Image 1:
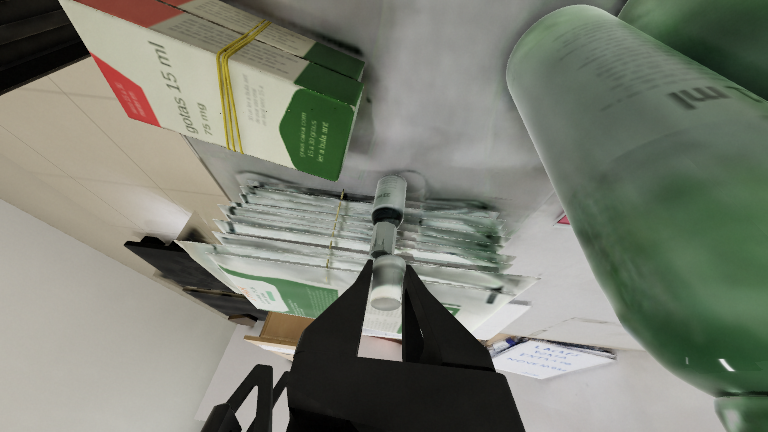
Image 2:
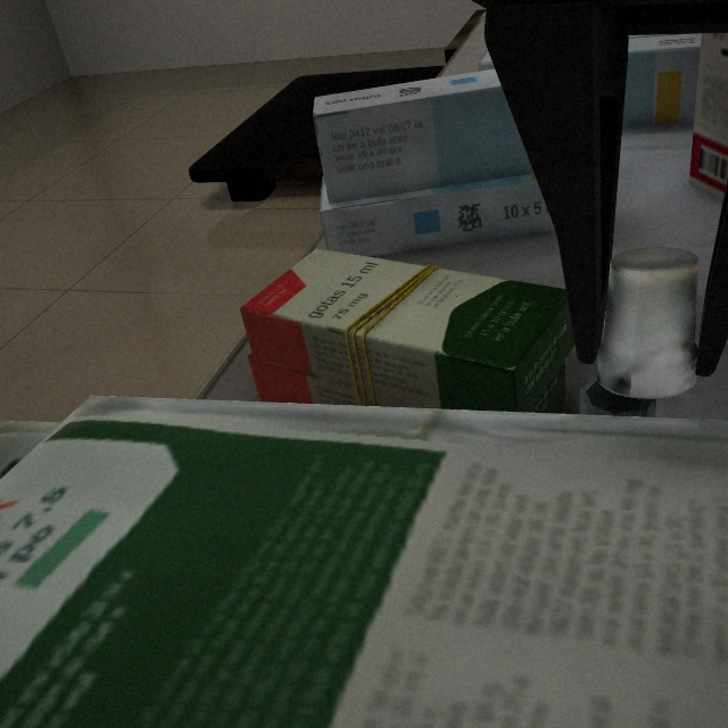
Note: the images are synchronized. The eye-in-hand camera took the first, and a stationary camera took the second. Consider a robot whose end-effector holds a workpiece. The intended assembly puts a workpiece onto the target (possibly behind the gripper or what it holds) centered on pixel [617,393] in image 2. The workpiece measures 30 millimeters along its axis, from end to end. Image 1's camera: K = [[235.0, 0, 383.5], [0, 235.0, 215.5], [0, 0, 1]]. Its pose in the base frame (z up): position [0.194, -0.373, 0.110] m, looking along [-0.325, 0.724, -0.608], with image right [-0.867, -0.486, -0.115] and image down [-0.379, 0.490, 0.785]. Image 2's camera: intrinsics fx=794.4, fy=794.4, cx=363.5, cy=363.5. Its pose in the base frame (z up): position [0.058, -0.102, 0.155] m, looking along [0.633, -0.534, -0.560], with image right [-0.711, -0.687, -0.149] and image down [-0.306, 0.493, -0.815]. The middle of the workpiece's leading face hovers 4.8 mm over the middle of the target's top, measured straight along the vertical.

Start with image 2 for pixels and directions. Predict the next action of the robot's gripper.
Tilt the workpiece's tail end 10 degrees nearer to the camera, pivoting on its leading end. Shift the workpiece 6.1 mm to the left. Then guide it straight on.
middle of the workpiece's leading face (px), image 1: [389, 263]
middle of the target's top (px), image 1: [381, 255]
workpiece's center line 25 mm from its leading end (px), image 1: [386, 297]
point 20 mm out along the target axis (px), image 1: [377, 283]
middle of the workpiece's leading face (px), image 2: [645, 379]
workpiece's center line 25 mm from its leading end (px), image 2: [653, 277]
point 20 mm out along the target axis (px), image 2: [620, 323]
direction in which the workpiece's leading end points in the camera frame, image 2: [0.08, 0.90, 0.42]
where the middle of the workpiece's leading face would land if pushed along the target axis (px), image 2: [644, 396]
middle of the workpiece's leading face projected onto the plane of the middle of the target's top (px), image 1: [390, 257]
